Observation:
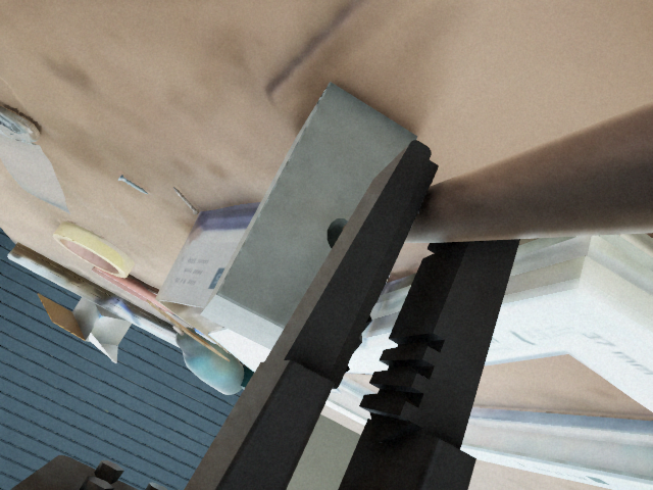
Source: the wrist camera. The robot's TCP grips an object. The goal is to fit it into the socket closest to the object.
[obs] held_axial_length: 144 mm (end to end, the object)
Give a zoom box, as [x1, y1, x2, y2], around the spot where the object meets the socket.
[280, 180, 390, 290]
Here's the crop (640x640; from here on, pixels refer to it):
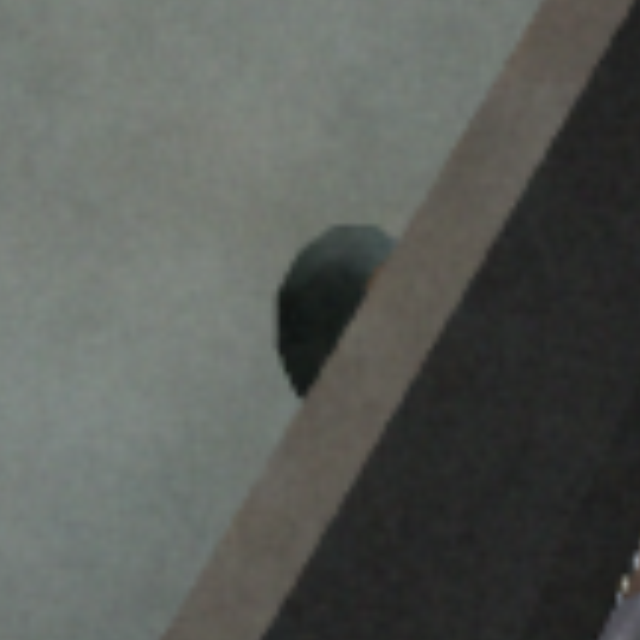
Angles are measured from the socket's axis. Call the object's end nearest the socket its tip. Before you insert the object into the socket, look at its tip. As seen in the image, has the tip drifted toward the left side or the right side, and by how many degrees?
The right side, 10.2 degrees
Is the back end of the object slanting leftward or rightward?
It slants leftward.
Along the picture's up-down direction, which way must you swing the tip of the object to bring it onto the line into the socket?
Downward
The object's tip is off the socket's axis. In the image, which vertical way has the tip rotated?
Up
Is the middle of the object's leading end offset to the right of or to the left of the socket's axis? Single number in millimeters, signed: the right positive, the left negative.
-2.8
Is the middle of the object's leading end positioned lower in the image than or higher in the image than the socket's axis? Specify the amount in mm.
2.3 mm lower
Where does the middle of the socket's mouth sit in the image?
(374, 331)
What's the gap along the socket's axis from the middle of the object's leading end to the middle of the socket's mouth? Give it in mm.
12.4 mm
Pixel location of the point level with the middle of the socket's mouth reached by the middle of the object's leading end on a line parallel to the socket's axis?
(329, 364)
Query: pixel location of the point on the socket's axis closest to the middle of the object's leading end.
(458, 269)
